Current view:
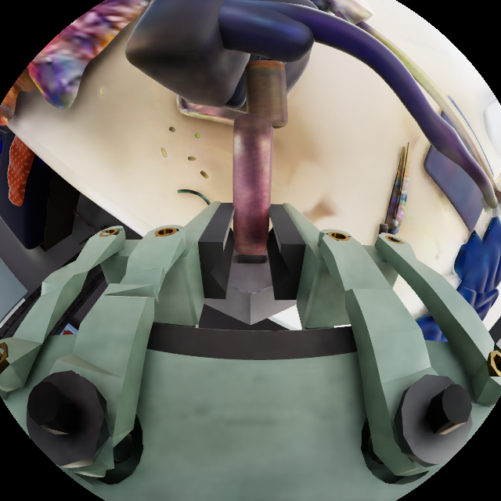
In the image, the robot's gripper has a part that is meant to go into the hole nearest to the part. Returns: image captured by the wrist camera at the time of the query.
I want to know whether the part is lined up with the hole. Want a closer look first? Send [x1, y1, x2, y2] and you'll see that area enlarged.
[180, 70, 390, 280]
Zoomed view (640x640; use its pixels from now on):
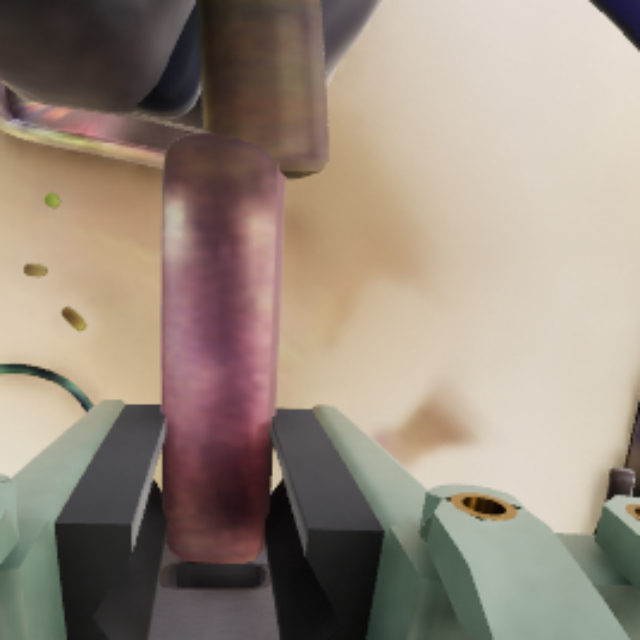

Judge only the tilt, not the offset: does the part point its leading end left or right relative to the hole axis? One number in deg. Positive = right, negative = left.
-0.4

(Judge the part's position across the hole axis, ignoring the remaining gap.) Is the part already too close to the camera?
Yes

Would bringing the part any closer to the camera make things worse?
Yes

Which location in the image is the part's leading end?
(218, 558)

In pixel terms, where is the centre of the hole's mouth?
(216, 575)

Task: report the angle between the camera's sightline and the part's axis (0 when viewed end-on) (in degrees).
61.7°

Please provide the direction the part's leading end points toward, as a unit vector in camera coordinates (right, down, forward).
[-0.01, 0.89, 0.46]

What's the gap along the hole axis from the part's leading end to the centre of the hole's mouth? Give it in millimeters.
6.3 mm

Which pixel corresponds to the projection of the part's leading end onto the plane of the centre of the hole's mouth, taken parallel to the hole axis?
(218, 588)
